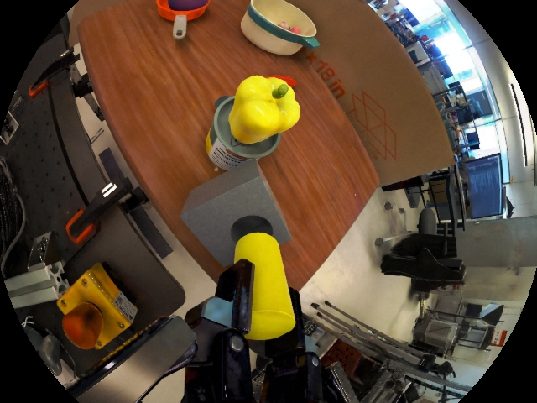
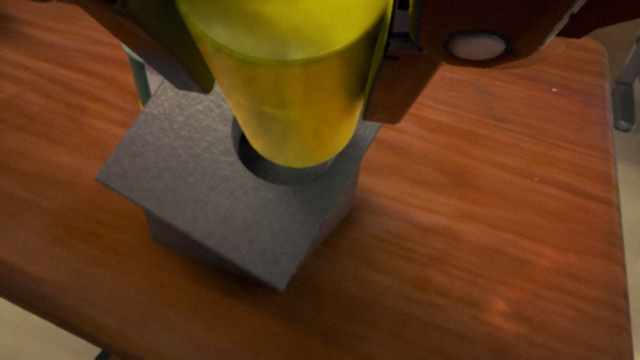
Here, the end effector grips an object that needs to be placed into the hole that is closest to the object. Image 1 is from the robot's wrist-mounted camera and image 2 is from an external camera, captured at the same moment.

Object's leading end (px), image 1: [257, 250]
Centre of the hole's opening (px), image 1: [251, 233]
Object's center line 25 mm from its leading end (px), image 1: [259, 277]
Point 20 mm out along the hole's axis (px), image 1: [253, 251]
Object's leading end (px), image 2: [299, 110]
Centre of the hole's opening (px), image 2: [287, 130]
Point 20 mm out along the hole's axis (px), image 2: [289, 111]
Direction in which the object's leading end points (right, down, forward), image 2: [-0.02, 0.18, 0.98]
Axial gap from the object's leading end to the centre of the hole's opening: 0.018 m
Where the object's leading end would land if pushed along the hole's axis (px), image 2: [295, 128]
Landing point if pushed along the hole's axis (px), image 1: [255, 233]
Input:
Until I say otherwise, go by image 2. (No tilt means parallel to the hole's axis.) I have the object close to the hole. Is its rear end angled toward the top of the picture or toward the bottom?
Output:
Top
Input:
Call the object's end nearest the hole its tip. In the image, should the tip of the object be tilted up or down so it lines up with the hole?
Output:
up
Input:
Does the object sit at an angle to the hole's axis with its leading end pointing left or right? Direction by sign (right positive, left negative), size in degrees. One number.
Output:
+5.2
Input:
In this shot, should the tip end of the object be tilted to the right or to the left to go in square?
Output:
It should be tilted to the left.
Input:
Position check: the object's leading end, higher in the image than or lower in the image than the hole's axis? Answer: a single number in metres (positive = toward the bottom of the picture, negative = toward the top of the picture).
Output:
-0.001
